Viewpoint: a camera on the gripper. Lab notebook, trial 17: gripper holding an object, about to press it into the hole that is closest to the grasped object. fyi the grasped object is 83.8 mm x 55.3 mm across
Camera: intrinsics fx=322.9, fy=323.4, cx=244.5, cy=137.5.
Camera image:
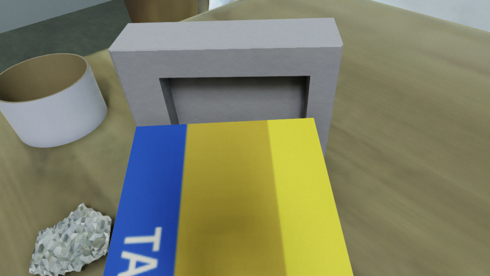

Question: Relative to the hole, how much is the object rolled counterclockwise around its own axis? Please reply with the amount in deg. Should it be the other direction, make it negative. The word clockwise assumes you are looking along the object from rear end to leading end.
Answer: -2

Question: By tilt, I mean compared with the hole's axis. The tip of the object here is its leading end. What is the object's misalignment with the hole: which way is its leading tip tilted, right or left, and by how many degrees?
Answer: Left, 7 degrees

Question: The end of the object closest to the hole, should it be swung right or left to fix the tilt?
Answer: It should be swung right.

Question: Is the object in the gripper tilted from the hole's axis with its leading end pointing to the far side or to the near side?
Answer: Near side

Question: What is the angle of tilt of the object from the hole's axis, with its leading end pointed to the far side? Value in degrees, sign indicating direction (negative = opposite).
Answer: -7

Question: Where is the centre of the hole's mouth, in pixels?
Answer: (236, 116)

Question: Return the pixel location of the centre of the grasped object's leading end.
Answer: (228, 156)

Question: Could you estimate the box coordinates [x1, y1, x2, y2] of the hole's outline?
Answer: [158, 75, 310, 149]

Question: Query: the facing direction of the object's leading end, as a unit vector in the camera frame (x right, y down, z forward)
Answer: [-0.05, -0.77, 0.64]

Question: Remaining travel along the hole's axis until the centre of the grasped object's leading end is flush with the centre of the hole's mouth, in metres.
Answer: 0.0348 m

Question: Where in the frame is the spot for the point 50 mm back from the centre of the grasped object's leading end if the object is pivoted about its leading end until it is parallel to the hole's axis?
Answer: (217, 242)
